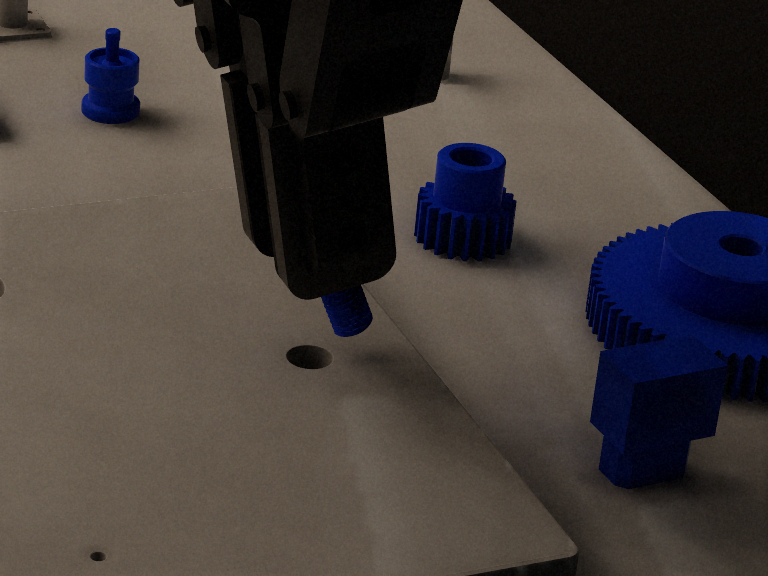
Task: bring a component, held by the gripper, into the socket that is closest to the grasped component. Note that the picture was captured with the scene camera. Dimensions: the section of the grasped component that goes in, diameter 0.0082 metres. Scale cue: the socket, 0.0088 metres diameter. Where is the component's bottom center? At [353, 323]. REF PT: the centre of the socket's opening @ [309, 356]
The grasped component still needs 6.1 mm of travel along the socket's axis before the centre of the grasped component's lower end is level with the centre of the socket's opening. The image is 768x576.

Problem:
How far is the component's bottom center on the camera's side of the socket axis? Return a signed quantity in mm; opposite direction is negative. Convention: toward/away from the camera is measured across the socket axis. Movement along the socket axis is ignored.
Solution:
-3.6

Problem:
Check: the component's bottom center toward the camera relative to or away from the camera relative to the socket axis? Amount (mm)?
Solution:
3.6 mm away

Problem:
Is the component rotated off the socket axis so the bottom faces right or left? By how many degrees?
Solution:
21° right

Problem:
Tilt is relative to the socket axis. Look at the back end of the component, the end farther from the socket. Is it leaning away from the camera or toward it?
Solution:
Toward it

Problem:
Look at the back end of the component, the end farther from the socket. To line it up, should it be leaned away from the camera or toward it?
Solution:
Away
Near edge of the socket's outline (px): [308, 368]
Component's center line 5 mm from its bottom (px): [345, 304]
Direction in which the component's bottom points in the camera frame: [0.28, 0.78, 0.56]
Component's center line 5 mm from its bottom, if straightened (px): [355, 301]
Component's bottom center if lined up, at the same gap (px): [311, 329]
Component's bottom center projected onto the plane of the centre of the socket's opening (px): [351, 350]
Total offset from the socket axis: 8.7 mm
